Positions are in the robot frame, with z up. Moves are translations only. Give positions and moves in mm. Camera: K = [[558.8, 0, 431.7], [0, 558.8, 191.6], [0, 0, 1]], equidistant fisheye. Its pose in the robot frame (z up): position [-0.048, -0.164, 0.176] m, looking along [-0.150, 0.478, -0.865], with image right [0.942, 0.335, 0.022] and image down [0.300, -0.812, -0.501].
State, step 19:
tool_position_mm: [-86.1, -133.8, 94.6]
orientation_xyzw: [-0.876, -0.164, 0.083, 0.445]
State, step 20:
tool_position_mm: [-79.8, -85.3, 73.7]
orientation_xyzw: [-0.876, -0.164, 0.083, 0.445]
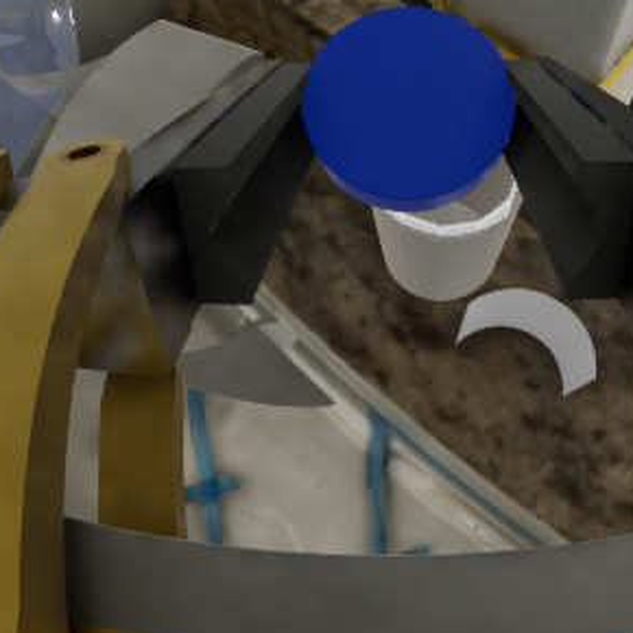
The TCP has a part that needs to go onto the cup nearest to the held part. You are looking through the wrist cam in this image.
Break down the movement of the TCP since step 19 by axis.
[6.3, 48.5, -20.9]
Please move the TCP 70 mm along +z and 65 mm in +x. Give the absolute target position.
[-14.8, -85.3, 143.7]
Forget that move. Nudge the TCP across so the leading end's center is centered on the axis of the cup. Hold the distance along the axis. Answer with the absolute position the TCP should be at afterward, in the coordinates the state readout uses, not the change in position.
[-71.1, -80.9, 73.7]
